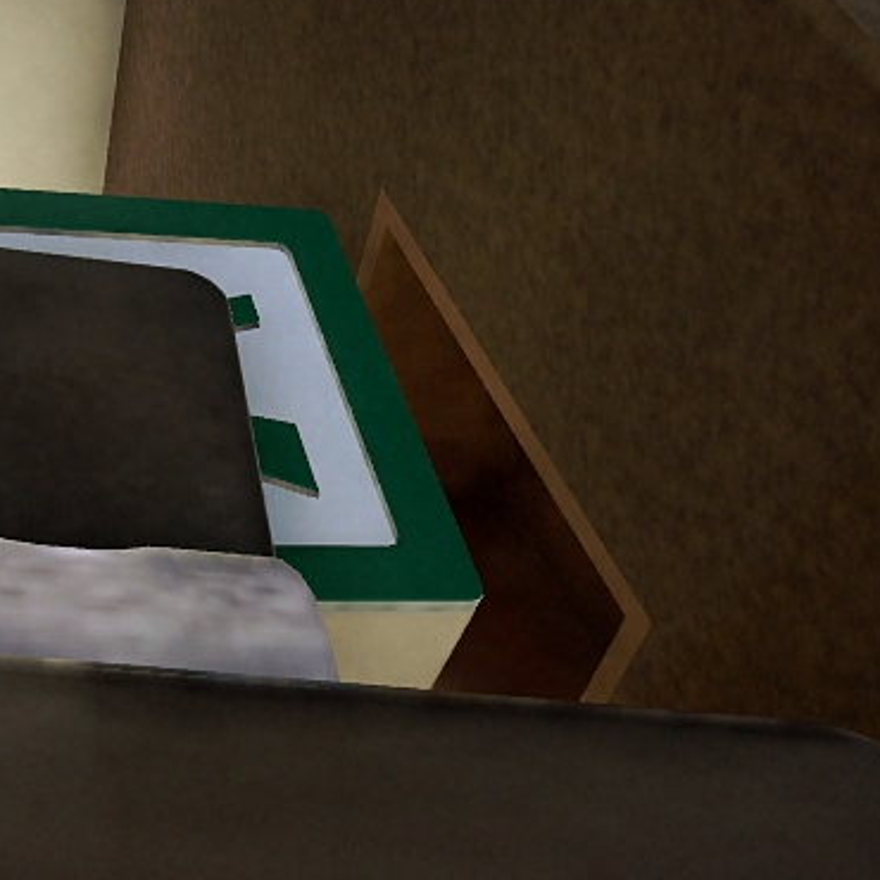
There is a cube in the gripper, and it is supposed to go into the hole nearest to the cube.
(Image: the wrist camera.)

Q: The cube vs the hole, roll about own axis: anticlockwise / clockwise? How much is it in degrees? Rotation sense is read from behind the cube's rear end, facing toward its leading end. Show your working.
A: Across its leading end, its midline runs from [260, 389] to [389, 776]
Matched to the hole, that would run from [262, 382] to [385, 782]
So it's rolled about 2° anticlockwise
So: anticlockwise, 2°
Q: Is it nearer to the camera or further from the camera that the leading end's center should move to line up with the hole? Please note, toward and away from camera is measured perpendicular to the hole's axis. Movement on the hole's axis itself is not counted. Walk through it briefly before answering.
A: Leading end at [318, 563], hole at [430, 564]
Gap along the axis ≈ 10.4 mm
Pushed straight in, it lands at [474, 531]
Its miss has a component of 50.4 px nearer to the camera
Scale that way ≈ 7.1 px/mm
Offset = 50.4 / 7.1 = 7.1 mm
So: further
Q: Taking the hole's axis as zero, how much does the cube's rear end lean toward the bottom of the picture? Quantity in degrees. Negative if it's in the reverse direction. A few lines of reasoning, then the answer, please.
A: Leading end at [318, 563]
10 mm back along its center line: [156, 562]
If it were straight, that would be at [158, 596]
The difference has a component of 33.2 px toward the top of the picture
At about 17.55 px/mm, that's 33.2 / 17.55 = 1.9 mm
Its rear end leans asin(1.9 / 10) = 11° that way, so its leading end points toward the bottom of the picture
So: -11
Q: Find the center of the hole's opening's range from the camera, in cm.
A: 11.2 cm
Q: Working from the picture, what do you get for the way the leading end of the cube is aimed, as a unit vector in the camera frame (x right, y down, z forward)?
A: [0.96, 0.03, 0.28]
